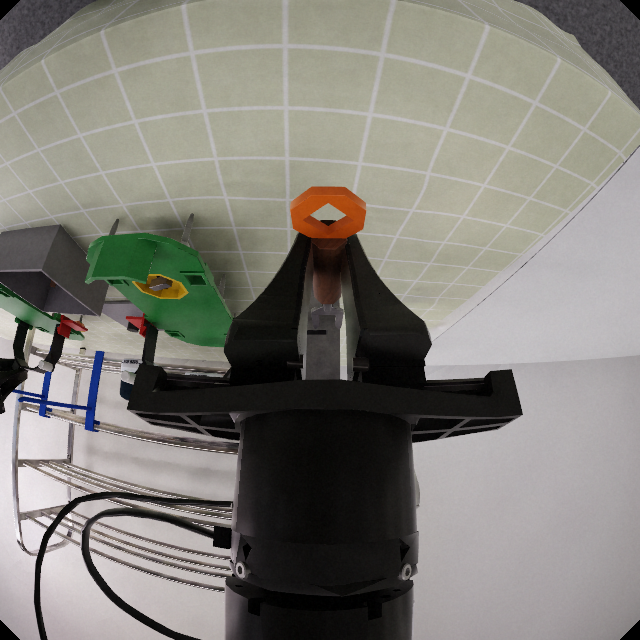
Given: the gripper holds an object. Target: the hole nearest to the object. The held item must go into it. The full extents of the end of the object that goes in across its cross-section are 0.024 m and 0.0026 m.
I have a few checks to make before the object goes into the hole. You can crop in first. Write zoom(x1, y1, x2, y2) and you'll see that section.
zoom(280, 290, 380, 390)
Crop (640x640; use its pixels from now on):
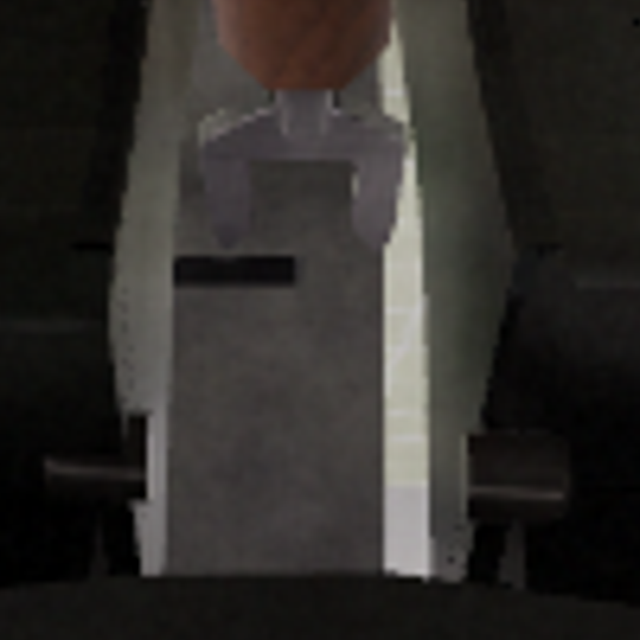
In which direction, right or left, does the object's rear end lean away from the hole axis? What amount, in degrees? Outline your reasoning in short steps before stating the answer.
Leading end at (302,243)
50 mm back along its center line: (303,102)
If it were straight, that would be at (294,96)
The difference has a component of 8.8 px right
At about 9.09 px/mm, that's 8.8 / 9.09 = 1.0 mm
Its rear end leans asin(1.0 / 50) = 1° that way, so its leading end points left
Final answer: right, 1°
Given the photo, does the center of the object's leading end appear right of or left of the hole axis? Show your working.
Leading end at (302,243), hole at (201,271)
Gap along the axis ≈ 1.2 mm
Pushed straight in, it lands at (302,246)
Its miss has a component of 103.9 px right
Scale that way ≈ 7.43 px/mm
Offset = 103.9 / 7.43 = 14.0 mm
Final answer: right
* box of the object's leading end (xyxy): [219, 233, 385, 253]
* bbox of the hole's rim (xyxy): [106, 256, 295, 285]
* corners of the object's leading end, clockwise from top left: (219,233), (385,235), (385,253), (219,251)
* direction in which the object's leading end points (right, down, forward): [0.02, 0.33, 0.94]
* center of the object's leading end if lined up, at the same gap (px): (200,268)
